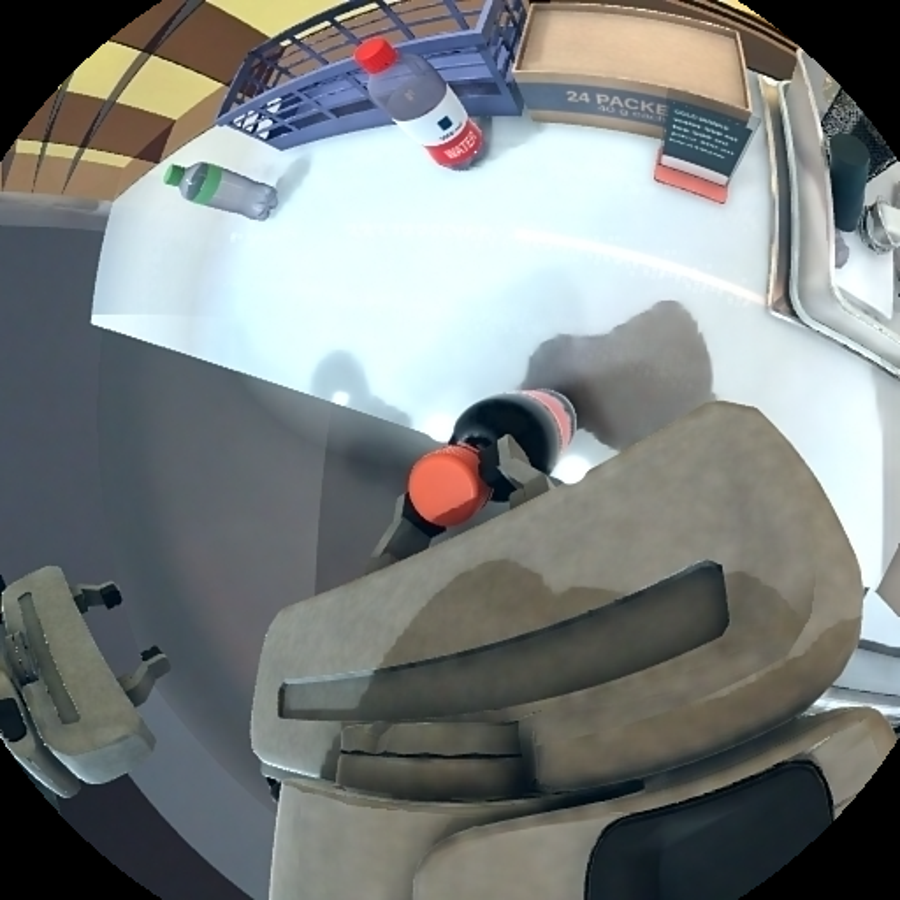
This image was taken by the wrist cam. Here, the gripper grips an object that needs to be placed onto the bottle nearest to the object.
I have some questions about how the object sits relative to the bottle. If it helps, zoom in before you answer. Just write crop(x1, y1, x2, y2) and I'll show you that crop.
crop(370, 400, 550, 580)
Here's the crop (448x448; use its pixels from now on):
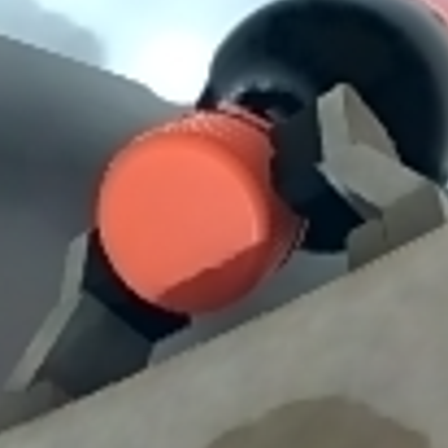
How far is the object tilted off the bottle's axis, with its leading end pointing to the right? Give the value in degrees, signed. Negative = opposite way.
-2
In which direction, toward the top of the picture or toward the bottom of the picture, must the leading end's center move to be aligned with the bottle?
up
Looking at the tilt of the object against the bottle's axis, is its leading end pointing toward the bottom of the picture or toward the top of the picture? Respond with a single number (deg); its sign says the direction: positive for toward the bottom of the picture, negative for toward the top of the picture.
2
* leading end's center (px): [226, 195]
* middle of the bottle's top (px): [236, 175]
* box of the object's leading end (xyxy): [146, 107, 311, 280]
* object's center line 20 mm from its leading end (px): [181, 223]
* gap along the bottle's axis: 2.2 mm
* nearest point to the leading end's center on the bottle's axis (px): [231, 178]
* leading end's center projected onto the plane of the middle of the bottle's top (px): [231, 192]
